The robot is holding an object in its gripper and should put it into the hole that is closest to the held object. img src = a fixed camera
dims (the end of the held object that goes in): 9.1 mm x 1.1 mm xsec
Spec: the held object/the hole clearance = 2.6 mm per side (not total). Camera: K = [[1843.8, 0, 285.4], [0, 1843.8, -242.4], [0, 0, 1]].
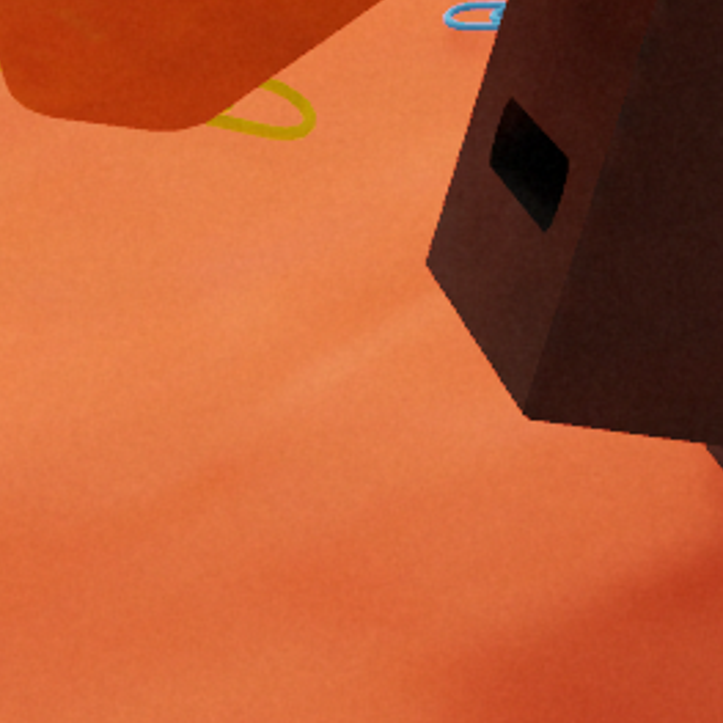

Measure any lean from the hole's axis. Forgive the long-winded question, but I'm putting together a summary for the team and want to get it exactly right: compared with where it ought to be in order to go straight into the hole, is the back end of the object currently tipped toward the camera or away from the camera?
Away
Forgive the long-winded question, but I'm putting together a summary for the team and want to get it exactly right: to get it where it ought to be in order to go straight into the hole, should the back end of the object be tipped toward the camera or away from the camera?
Toward
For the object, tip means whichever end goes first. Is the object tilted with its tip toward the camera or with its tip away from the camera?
It's tilted 3° with its tip toward the camera.
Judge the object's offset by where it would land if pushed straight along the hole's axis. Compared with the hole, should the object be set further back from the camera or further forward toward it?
Further forward
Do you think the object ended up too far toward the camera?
No
